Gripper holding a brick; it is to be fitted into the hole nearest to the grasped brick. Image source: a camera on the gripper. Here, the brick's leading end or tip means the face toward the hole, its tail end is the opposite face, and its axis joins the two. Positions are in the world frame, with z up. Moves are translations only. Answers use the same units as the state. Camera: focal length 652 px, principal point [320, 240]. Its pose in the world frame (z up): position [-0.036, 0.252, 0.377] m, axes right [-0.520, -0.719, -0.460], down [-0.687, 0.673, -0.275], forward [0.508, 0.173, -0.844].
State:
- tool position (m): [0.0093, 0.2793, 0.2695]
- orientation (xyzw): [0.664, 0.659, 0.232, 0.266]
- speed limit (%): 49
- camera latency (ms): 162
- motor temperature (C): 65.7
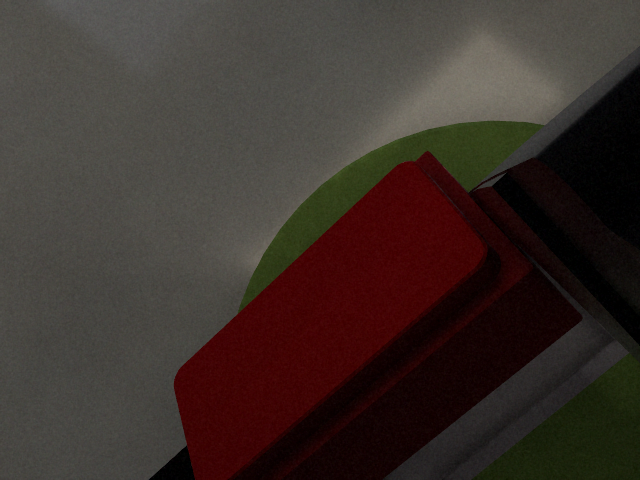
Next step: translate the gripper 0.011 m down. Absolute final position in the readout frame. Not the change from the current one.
[0.0093, 0.2793, 0.2585]
